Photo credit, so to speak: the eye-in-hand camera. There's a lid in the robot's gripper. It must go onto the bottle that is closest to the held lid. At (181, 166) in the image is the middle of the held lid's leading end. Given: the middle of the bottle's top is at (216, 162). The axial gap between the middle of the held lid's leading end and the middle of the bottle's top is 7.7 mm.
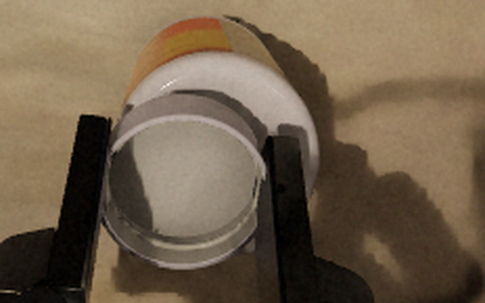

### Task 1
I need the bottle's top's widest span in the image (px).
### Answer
199 px
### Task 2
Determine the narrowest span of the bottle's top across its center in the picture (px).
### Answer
193 px
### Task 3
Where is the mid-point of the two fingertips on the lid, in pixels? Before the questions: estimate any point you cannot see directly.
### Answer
(185, 143)
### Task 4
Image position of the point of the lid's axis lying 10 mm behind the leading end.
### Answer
(182, 191)
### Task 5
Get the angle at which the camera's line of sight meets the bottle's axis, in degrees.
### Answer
23°
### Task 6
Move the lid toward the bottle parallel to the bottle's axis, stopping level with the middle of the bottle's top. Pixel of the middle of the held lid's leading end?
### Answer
(181, 153)
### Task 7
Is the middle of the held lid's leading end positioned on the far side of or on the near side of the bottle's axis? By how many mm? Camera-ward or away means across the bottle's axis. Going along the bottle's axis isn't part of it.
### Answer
near side, 3.3 mm
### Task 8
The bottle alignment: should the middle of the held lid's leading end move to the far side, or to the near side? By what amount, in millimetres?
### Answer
far side, 3.3 mm
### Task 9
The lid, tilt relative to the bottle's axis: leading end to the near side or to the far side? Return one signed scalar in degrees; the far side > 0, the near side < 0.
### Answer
-11
